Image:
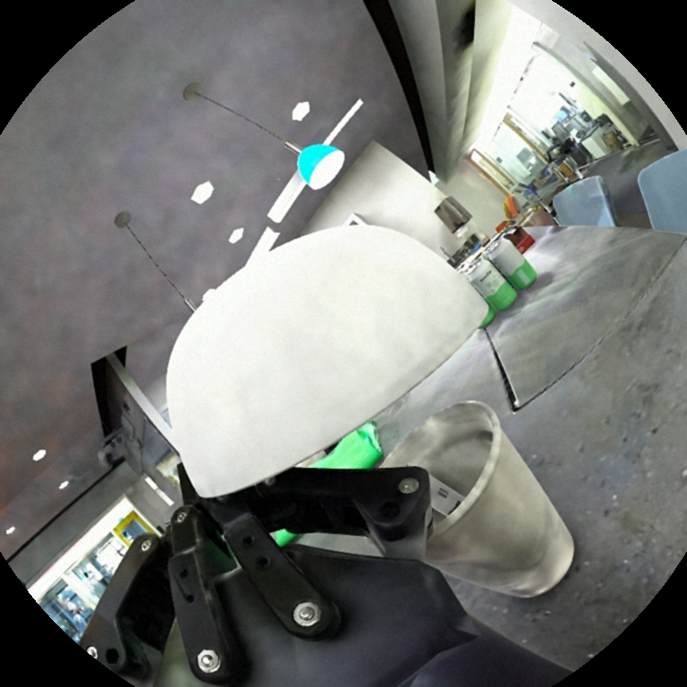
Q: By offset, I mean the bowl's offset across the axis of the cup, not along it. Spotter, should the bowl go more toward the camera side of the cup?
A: Yes

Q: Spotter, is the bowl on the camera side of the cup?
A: No

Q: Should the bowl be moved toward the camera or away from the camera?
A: toward the camera

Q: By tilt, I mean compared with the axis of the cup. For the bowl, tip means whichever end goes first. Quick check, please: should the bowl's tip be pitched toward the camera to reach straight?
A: No

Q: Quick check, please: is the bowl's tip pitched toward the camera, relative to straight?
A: Yes

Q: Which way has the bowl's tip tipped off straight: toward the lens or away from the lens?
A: Toward the lens, by 2°.

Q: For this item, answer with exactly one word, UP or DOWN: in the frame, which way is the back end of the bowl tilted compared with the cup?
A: UP

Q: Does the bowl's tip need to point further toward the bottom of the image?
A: No
